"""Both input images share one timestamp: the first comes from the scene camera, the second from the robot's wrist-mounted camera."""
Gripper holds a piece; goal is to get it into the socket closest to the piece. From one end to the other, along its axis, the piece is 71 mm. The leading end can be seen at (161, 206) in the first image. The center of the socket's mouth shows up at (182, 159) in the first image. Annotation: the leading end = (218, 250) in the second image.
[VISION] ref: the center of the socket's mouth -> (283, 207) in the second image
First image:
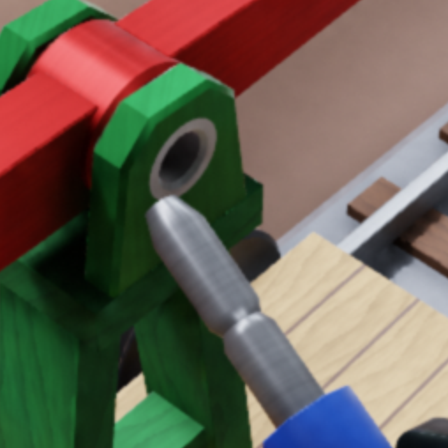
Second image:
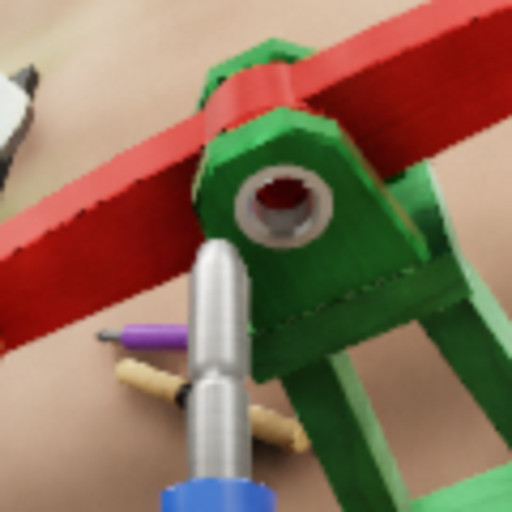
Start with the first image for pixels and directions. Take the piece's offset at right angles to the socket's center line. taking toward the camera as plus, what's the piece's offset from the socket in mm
+5.8 mm
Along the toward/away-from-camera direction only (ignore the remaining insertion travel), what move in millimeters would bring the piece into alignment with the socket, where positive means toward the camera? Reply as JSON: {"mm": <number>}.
{"mm": -5.8}
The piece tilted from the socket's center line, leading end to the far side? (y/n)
No
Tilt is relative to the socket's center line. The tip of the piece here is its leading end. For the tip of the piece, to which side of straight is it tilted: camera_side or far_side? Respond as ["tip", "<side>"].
["tip", "camera_side"]
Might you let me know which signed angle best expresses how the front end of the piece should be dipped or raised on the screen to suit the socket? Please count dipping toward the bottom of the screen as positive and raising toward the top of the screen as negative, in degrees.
+21°
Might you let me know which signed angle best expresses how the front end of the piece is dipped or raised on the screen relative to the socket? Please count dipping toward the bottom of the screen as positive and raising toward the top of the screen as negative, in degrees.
-21°
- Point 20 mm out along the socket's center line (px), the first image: (303, 237)
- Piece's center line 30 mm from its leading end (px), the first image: (298, 407)
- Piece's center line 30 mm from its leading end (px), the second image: (218, 485)
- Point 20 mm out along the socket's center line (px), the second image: (294, 306)
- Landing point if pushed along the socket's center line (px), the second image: (218, 229)
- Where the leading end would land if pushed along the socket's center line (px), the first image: (133, 188)
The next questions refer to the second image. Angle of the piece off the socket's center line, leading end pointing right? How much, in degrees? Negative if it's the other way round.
2
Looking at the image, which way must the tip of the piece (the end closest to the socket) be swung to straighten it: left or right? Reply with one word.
left
